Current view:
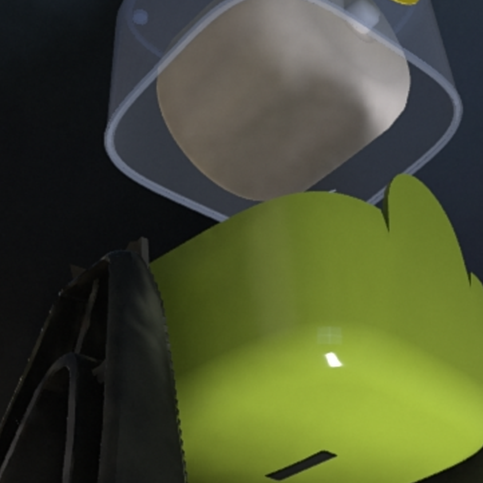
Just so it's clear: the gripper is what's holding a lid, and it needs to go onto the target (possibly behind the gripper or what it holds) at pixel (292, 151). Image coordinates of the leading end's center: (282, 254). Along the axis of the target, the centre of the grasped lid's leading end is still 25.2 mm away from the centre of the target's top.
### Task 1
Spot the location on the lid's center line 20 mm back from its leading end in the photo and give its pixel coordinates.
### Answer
(293, 386)
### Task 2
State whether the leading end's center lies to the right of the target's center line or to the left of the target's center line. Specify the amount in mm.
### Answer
3 mm left
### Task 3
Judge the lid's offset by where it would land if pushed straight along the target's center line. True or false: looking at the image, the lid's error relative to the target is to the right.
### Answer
False
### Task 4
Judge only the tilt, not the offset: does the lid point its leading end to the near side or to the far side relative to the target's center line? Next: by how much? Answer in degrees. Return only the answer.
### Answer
4° to the near side
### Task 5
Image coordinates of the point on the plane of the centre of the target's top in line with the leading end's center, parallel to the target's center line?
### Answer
(270, 122)
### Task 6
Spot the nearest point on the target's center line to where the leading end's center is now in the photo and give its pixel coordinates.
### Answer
(305, 281)
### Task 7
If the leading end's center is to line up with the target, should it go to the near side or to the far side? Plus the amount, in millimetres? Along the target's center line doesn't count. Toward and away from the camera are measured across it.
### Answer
7 mm to the far side
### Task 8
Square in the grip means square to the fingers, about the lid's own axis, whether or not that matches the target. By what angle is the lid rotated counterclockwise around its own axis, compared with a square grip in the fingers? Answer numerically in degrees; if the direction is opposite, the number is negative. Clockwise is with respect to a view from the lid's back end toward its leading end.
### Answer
-10
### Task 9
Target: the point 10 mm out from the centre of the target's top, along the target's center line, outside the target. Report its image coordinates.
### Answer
(297, 200)
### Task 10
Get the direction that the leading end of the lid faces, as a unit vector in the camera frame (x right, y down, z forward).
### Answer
[-0.14, -0.83, 0.54]
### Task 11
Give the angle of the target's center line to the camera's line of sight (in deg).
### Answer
46
